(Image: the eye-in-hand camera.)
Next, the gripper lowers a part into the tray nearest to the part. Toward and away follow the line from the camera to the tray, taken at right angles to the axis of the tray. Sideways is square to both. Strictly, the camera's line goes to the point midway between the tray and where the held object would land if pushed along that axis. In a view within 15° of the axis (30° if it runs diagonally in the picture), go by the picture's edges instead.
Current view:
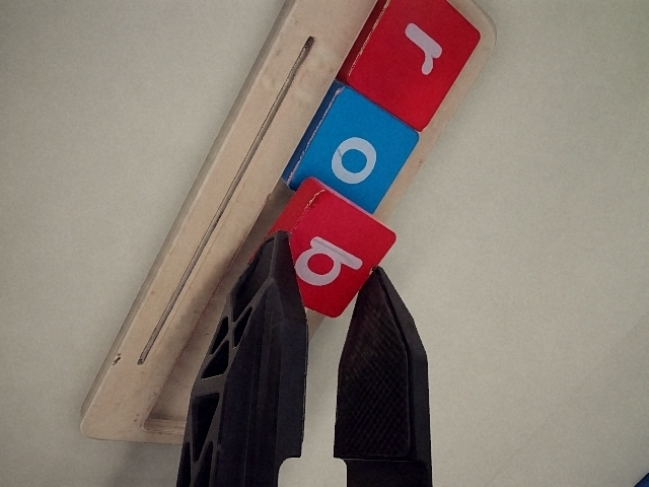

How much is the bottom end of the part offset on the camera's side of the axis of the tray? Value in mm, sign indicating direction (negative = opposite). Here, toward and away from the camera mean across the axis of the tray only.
+24.1
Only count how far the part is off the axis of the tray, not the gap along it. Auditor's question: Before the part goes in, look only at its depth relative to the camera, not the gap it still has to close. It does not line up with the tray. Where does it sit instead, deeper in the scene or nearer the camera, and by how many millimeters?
Nearer the camera, 24.1 mm
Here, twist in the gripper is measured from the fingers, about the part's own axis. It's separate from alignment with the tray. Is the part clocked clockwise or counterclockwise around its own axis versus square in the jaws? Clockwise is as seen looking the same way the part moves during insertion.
clockwise
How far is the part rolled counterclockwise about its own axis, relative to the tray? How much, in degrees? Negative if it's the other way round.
-6
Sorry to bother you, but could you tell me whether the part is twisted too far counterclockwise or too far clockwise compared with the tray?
Clockwise
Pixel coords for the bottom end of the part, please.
(317, 244)
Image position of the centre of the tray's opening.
(250, 325)
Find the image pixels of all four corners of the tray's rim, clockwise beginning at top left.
(279, 179), (363, 218), (228, 436), (140, 429)
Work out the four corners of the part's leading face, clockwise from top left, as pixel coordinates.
(308, 173), (384, 222), (324, 303), (243, 267)
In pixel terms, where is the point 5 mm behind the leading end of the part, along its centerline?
(324, 252)
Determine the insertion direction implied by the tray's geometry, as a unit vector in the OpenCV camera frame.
[-0.39, -0.47, 0.79]
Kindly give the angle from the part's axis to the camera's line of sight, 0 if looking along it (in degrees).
37°
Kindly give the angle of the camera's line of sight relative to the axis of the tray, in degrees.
41°
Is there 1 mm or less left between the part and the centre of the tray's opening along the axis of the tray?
no
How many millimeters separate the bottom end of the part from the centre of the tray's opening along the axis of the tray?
11.5 mm
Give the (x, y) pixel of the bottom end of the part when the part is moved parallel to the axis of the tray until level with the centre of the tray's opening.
(303, 227)
